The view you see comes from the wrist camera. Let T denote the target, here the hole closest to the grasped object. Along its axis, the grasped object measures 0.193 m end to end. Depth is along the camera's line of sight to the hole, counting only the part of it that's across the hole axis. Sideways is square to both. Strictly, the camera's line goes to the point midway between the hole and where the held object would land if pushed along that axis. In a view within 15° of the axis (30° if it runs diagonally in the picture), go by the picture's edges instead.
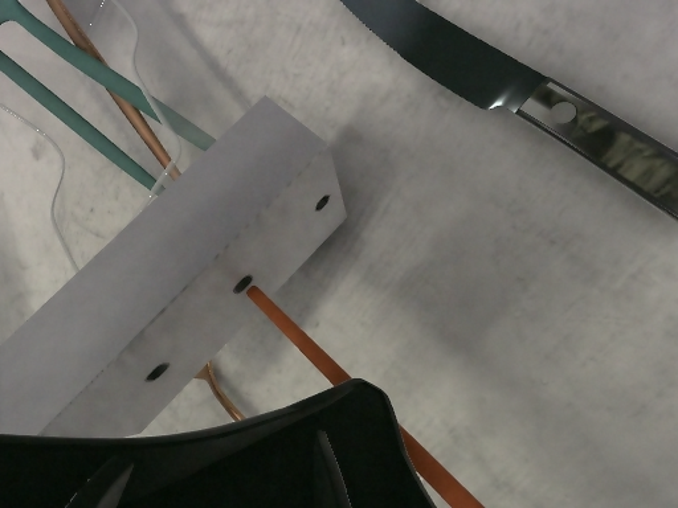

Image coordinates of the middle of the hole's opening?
(243, 284)
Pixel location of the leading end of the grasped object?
(250, 289)
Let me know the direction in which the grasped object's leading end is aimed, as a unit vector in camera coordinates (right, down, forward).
[-0.72, -0.63, 0.29]
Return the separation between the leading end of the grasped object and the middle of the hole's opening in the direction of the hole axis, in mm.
2.3 mm
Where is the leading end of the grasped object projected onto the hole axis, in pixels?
(247, 288)
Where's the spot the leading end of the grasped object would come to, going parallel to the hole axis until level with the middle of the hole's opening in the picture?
(246, 285)
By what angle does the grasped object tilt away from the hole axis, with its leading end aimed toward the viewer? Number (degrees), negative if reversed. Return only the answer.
-1
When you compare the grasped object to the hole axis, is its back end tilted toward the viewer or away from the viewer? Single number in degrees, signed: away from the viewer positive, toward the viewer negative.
-1
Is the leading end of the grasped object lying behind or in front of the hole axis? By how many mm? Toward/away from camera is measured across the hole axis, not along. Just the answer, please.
Behind, 2.6 mm
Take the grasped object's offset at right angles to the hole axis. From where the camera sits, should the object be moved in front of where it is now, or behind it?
in front
